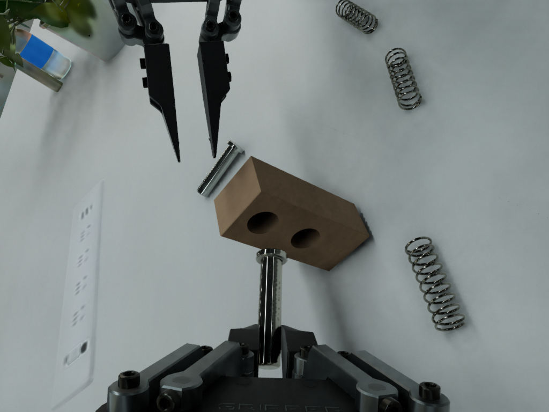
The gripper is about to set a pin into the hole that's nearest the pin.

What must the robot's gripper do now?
Tilt the pin's tail end 15 degrees right and 11 degrees to the near side, pivoting on its leading end. Move the pin 5 mm to the near side. Then slide it straight in.
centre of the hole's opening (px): (263, 223)
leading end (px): (271, 254)
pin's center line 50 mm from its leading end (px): (268, 349)
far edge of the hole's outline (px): (265, 233)
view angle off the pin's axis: 65 degrees
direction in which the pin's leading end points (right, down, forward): [0.03, -0.86, 0.51]
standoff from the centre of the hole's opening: 19 mm
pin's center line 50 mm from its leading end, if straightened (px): (294, 338)
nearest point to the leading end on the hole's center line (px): (270, 248)
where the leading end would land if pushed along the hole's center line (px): (264, 228)
